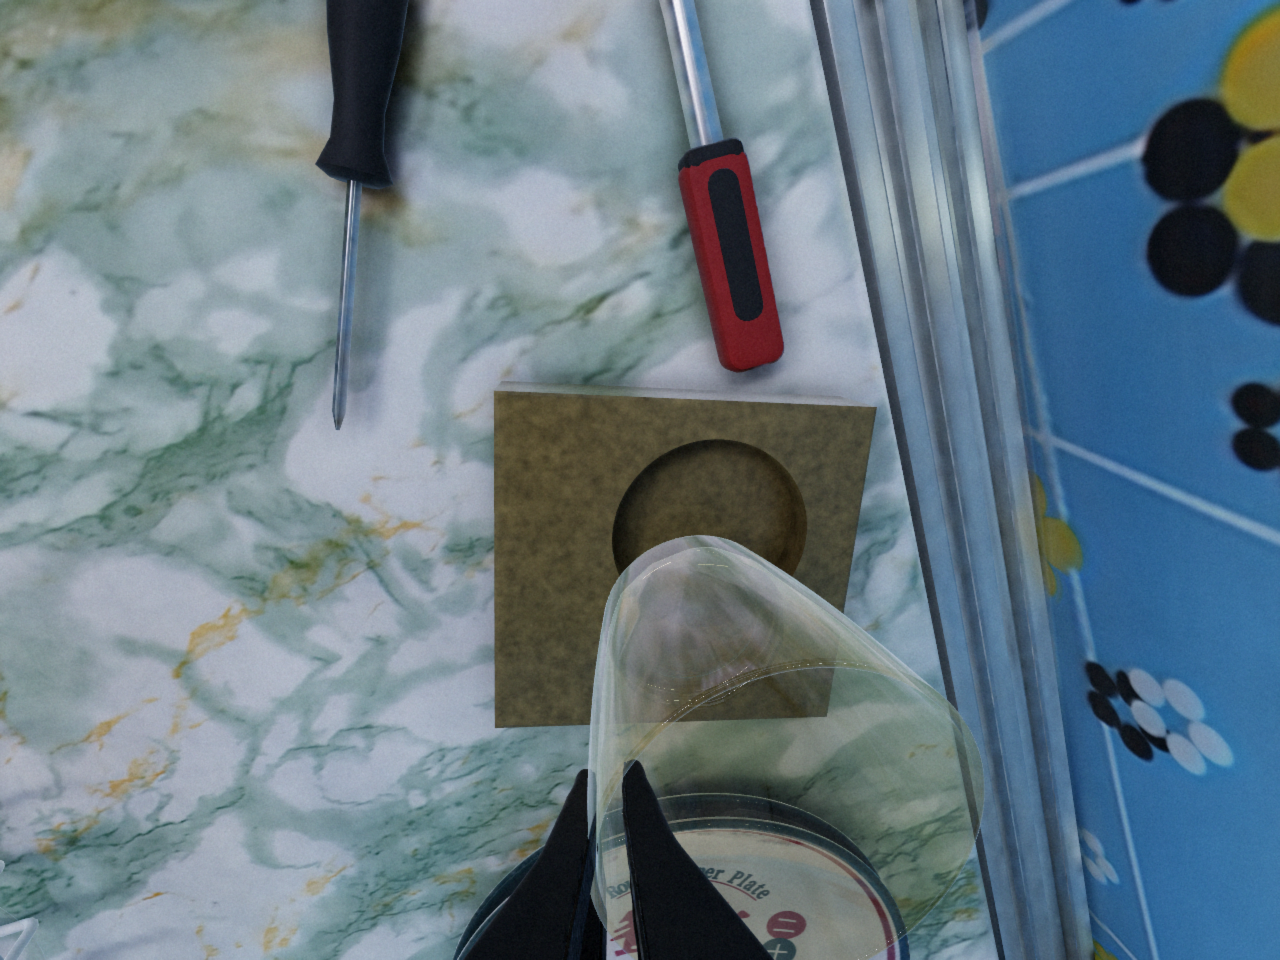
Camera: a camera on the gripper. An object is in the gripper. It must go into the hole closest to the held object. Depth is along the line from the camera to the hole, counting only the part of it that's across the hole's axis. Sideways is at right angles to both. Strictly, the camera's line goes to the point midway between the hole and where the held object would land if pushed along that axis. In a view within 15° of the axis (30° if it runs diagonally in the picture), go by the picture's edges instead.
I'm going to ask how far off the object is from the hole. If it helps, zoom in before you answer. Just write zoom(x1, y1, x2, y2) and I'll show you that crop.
zoom(400, 220, 990, 810)
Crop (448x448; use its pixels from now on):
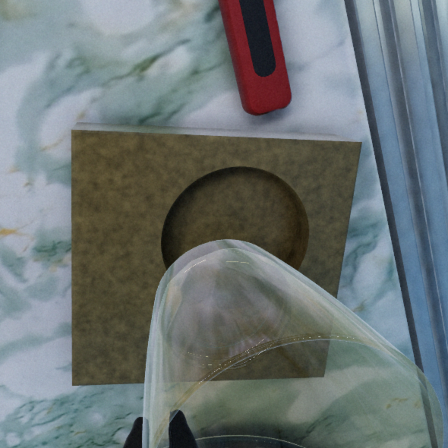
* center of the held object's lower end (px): (221, 300)
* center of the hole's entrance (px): (236, 240)
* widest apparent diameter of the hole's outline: 151 px
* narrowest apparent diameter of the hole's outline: 138 px
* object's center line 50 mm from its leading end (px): (253, 371)
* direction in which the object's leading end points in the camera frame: [-0.14, -0.28, 0.95]
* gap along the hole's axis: 0.7 mm
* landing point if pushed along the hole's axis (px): (221, 300)
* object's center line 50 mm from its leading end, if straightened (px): (252, 369)
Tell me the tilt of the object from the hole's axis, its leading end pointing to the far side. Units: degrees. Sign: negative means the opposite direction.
-1
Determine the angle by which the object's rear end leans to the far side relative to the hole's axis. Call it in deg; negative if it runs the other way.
+1
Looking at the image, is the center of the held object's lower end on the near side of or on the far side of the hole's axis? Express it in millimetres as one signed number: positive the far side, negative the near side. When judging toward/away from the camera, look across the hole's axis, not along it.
+22.3
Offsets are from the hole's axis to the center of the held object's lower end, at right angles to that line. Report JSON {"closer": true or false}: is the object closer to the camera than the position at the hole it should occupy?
{"closer": false}
